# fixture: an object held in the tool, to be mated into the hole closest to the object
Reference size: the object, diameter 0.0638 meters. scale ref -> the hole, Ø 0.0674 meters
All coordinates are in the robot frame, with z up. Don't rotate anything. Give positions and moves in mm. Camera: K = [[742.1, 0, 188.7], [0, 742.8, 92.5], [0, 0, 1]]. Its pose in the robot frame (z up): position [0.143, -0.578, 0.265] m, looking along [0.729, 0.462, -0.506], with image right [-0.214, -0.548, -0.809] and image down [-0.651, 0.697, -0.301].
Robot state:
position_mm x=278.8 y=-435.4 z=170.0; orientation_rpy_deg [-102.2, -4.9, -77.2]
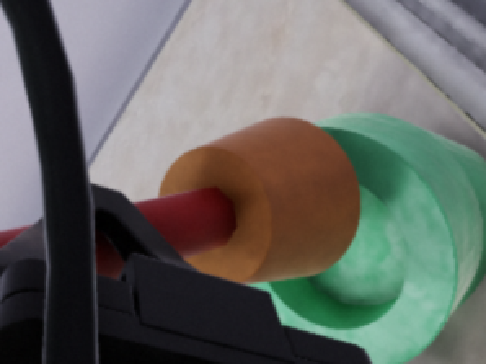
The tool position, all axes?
x=278.8 y=-435.4 z=170.0

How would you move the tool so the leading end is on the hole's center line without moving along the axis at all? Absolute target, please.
x=257.9 y=-419.7 z=156.0
